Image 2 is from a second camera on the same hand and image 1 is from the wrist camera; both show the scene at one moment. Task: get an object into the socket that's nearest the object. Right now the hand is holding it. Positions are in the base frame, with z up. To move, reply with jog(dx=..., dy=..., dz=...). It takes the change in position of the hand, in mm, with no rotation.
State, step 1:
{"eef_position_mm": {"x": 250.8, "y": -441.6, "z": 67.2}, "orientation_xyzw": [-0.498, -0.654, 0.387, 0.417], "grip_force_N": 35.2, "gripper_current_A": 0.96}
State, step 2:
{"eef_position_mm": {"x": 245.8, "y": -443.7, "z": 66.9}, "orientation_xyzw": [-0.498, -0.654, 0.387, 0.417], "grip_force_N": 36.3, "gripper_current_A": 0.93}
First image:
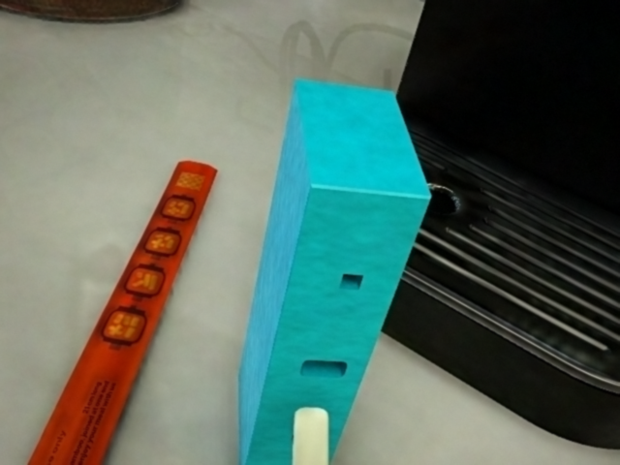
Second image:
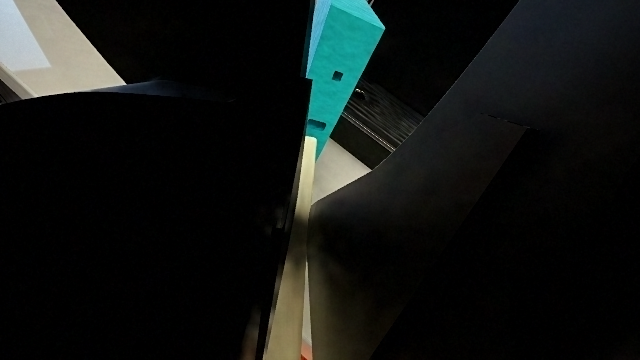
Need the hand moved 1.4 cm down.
jog(dx=0.0, dy=0.0, dz=-14.0)
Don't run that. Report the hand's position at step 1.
{"x": 250.8, "y": -441.6, "z": 67.2}
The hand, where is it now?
{"x": 245.8, "y": -443.7, "z": 66.9}
